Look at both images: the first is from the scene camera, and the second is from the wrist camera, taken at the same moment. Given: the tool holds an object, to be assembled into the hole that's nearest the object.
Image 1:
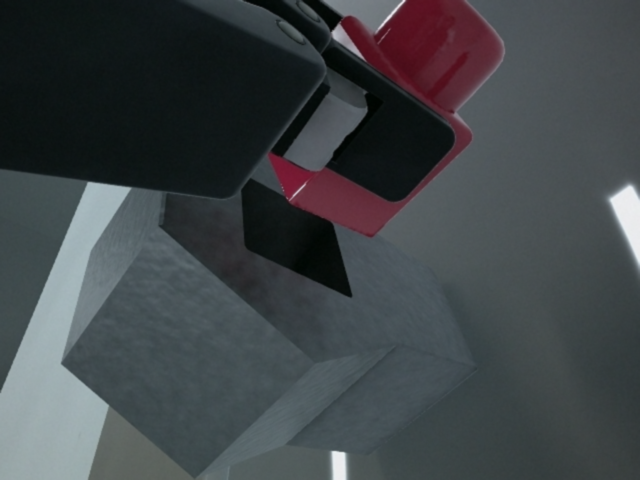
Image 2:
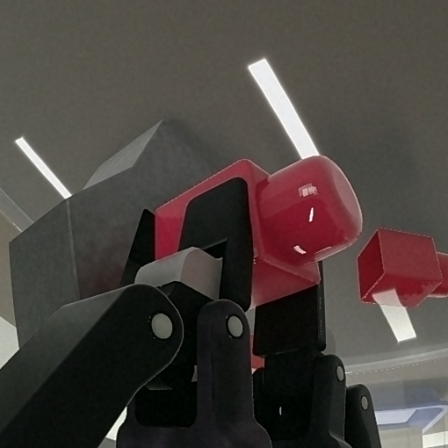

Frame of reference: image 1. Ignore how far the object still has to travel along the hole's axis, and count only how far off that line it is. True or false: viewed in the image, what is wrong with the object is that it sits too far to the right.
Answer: False
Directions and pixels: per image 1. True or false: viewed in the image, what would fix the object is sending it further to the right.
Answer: True
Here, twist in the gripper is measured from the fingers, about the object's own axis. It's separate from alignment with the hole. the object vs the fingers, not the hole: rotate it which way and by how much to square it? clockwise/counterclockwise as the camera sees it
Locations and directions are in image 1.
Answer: clockwise, 11.3°
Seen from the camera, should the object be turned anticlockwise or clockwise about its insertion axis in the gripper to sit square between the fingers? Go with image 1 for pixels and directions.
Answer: Clockwise
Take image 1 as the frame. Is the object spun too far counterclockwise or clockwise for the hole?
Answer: Counterclockwise
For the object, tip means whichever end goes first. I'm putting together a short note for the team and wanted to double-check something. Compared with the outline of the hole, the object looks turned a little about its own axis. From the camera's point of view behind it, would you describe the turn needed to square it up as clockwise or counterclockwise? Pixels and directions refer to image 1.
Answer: Clockwise
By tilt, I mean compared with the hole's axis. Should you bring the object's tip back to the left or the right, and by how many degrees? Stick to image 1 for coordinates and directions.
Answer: The right, 2.6°
